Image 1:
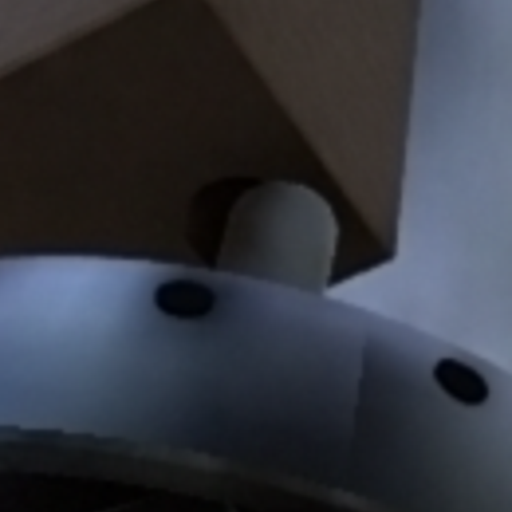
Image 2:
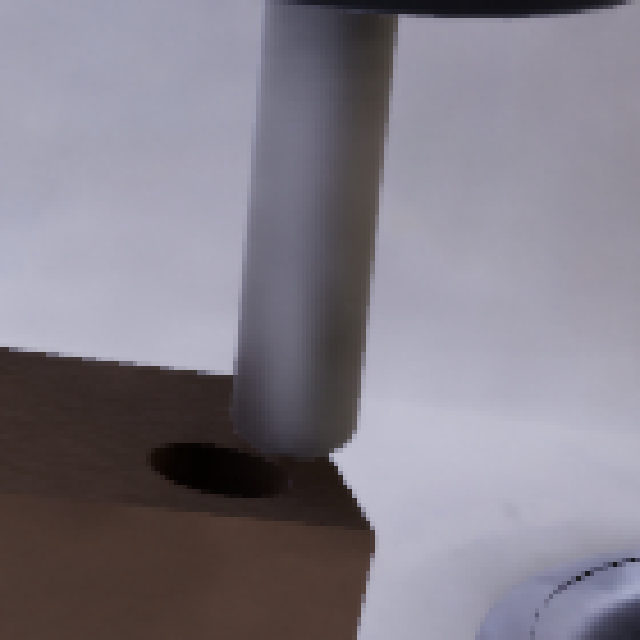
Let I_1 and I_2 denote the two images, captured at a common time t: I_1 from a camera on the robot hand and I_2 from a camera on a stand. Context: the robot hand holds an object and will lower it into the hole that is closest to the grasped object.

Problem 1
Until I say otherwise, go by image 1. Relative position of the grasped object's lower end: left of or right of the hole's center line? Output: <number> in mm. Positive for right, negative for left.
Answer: +2.9
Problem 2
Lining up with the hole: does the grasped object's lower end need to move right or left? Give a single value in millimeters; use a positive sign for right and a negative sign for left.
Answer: -2.9
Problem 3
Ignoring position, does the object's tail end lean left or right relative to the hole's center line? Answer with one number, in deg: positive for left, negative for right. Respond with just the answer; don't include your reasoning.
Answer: +3
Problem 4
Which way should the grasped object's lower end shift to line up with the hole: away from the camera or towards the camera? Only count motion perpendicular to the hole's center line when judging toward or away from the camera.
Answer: Away
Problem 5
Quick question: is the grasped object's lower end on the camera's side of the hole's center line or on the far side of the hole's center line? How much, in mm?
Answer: Camera's side, 3.3 mm
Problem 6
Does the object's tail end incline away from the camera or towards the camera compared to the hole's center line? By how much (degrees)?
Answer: Away, 6 deg
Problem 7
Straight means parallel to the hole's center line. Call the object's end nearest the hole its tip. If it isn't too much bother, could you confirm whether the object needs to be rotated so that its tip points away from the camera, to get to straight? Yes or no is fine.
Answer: Yes
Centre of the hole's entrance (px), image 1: [243, 226]
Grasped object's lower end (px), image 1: [285, 214]
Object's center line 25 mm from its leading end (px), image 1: [226, 469]
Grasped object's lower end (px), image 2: [292, 441]
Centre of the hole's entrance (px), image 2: [220, 470]
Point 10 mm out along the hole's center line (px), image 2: [247, 313]
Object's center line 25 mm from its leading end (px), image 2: [328, 38]
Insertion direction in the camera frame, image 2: [-0.22, 0.89, 0.40]
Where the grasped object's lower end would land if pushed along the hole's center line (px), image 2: [286, 473]
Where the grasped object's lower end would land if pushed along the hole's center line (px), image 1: [288, 197]
